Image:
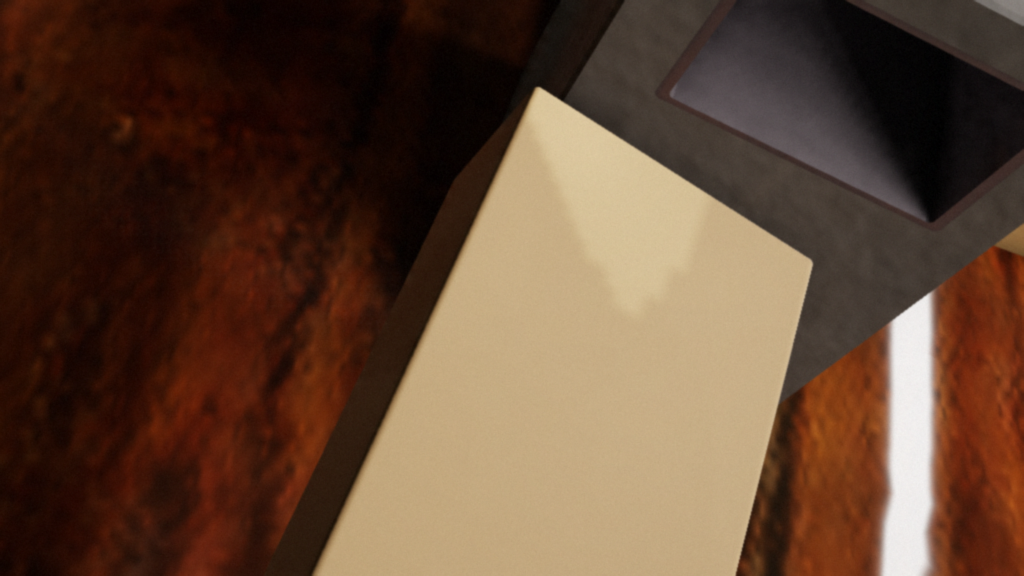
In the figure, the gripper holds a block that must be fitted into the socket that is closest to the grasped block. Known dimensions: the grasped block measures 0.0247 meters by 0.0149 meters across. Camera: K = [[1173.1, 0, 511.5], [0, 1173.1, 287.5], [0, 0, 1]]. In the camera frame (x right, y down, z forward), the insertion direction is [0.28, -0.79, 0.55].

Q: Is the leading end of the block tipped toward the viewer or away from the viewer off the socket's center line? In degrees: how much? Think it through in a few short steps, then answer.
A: Leading end at (628, 217)
20 mm back along its center line: (546, 439)
If it were straight, that would be at (561, 441)
The difference has a component of 2.4 px away from the viewer
At about 6.98 px/mm, that's 2.4 / 6.98 = 0.3 mm
Its tail end leans asin(0.3 / 20) = 1° that way, so its leading end points toward the viewer
So: 1° toward

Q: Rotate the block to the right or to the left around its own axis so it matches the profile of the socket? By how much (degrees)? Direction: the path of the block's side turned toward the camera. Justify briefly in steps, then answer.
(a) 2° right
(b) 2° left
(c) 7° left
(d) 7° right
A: Across its leading end, its midline runs from (492, 133) to (756, 297)
Matched to the socket, that would run from (484, 144) to (767, 289)
So it's rolled about 7° to the right
So: c

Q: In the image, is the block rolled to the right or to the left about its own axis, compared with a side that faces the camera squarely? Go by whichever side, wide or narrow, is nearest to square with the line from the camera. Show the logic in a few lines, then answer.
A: Across its leading end, its midline runs from (492, 133) to (756, 297)
Square to the camera, that would run from (477, 163) to (781, 272)
So it's rolled about 19° to the right
So: Right

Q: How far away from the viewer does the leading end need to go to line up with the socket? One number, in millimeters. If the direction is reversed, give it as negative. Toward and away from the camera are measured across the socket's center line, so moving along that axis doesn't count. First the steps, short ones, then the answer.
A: Leading end at (628, 217), socket at (856, 104)
Gap along the axis ≈ 17.4 mm
Pushed straight in, it lands at (673, 63)
Its miss has a component of 4.6 px toward the viewer
Scale that way ≈ 8.79 px/mm
Offset = 4.6 / 8.79 = 0.5 mm
So: 0.5

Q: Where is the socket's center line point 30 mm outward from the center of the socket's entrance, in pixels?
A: (805, 408)

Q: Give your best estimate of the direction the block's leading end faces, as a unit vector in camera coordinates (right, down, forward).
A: [0.33, -0.78, 0.53]
